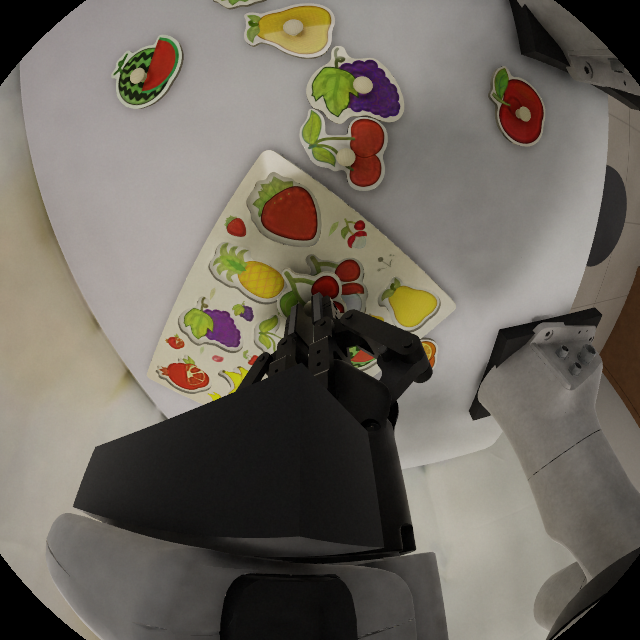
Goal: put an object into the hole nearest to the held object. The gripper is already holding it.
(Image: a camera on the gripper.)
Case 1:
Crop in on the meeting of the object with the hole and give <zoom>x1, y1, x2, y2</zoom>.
<zoom>180, 190, 380, 390</zoom>
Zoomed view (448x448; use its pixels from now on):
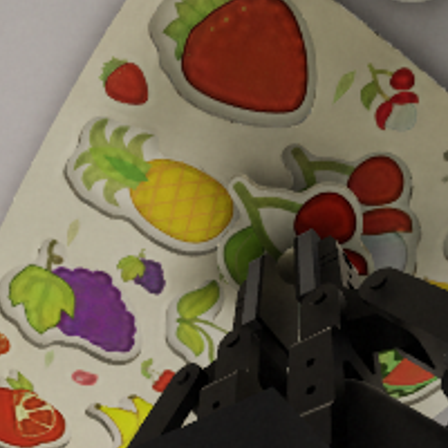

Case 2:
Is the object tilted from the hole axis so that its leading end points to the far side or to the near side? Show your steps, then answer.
If it were straight, the object would be seen about 34° from end-on
It's seen about 30° from end-on
Its back end leans 34 - 30 = 4° to the near side, so its leading end points to the far side
So: Far side

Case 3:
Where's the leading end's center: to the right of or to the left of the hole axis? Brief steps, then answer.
Leading end at (296, 259), hole at (346, 227)
Gap along the axis ≈ 13.7 mm
Pushed straight in, it lands at (296, 240)
Its miss has a component of 51.4 px left
Scale that way ≈ 2.63 px/mm
Offset = 51.4 / 2.63 = 19.5 mm
So: Left

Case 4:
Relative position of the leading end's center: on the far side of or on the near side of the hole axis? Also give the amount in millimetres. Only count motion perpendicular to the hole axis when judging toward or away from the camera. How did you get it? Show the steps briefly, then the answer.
Leading end at (296, 259), hole at (346, 227)
Gap along the axis ≈ 13.7 mm
Pushed straight in, it lands at (296, 240)
Its miss has a component of 7.7 px to the far side
Scale that way ≈ 2.24 px/mm
Offset = 7.7 / 2.24 = 3.4 mm
So: Far side, 3.4 mm
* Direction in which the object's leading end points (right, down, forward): [0.00, -0.55, 0.84]
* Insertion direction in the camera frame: [-0.04, -0.60, 0.80]
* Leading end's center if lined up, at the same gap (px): (349, 247)
